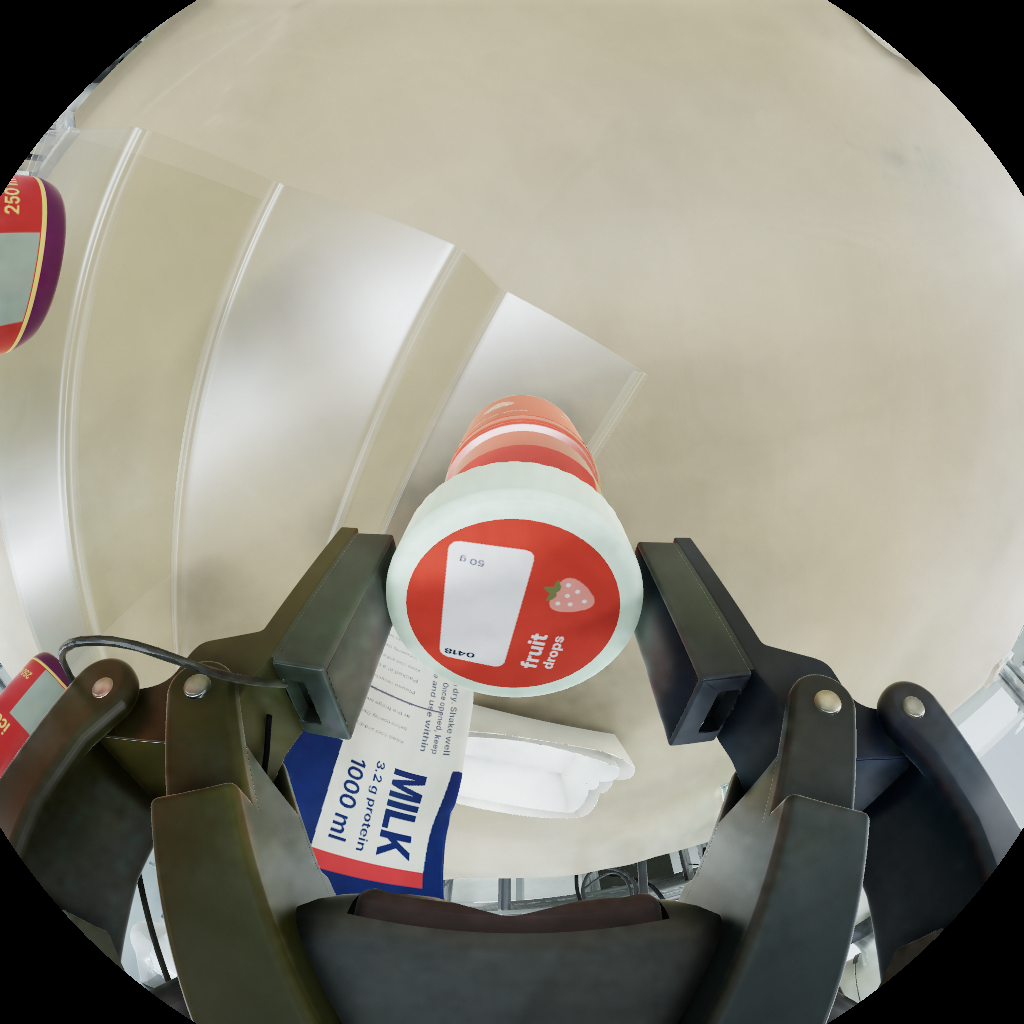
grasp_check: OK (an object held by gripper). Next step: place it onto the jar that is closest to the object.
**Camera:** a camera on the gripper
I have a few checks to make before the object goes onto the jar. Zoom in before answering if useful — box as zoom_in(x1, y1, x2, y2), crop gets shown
zoom_in(300, 380, 660, 740)
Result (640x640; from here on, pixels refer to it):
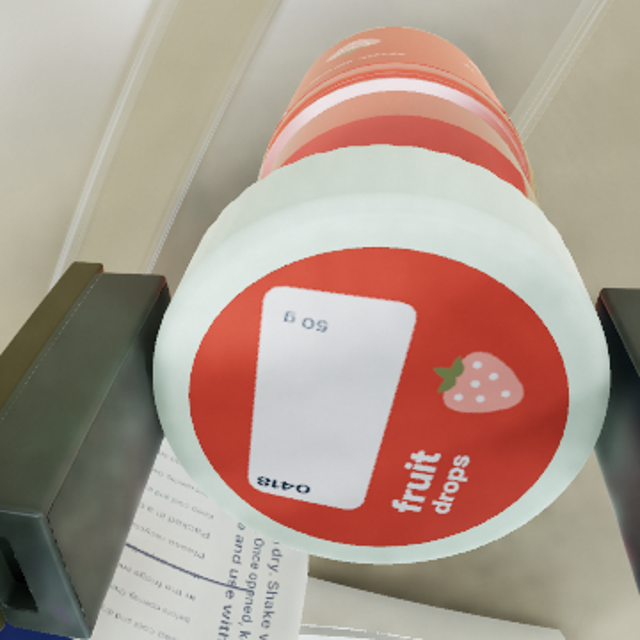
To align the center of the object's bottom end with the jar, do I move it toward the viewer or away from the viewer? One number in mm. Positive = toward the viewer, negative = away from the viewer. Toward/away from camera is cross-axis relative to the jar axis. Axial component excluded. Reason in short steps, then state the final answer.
Leading end at (382, 338), jar at (397, 262)
Gap along the axis ≈ 18.1 mm
Pushed straight on, it lands at (382, 277)
Its miss has a component of 14.2 px away from the viewer
Scale that way ≈ 5.69 px/mm
Offset = 14.2 / 5.69 = 2.5 mm
Answer: 2.5
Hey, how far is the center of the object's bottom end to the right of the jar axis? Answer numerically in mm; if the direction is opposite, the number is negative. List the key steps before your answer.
Leading end at (382, 338), jar at (397, 262)
Gap along the axis ≈ 18.1 mm
Pushed straight on, it lands at (382, 277)
Its miss has a component of 15.8 px to the left
Scale that way ≈ 6.39 px/mm
Offset = 15.8 / 6.39 = 2.5 mm
Answer: -2.5
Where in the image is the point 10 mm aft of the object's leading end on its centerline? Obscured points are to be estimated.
(381, 382)
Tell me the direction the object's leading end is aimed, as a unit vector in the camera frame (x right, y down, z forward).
[0.02, -0.42, 0.91]
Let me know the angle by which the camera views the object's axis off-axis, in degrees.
33
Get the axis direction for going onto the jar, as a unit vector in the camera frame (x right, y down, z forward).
[0.00, -0.41, 0.91]
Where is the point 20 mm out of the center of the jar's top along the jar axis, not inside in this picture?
(400, 330)
